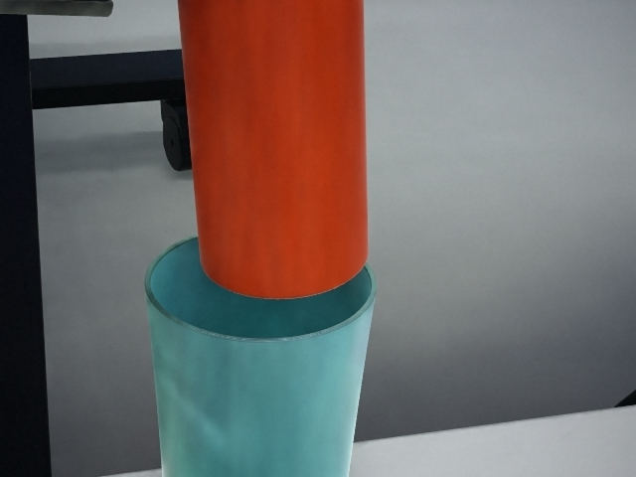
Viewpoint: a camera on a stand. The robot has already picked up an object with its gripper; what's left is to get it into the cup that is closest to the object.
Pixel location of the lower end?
(284, 257)
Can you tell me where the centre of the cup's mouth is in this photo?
(260, 279)
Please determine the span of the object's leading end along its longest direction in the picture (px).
168
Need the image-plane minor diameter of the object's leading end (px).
84
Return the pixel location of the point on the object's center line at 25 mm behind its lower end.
(278, 146)
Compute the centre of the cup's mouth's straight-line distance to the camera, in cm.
34.2 cm
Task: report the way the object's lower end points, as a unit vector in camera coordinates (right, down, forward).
[0.04, 0.87, 0.49]
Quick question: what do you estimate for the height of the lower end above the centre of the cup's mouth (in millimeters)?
5
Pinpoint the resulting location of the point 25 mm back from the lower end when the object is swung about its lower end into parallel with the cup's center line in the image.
(288, 145)
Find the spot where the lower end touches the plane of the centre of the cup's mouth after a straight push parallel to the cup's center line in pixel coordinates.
(283, 280)
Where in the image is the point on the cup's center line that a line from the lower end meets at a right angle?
(261, 256)
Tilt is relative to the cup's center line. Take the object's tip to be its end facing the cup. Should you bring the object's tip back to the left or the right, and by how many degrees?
The left, 4.3°
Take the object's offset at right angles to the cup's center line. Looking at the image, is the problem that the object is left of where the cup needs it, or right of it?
It's right of it.
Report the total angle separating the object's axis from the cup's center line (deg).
4.4
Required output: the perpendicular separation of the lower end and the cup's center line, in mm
5
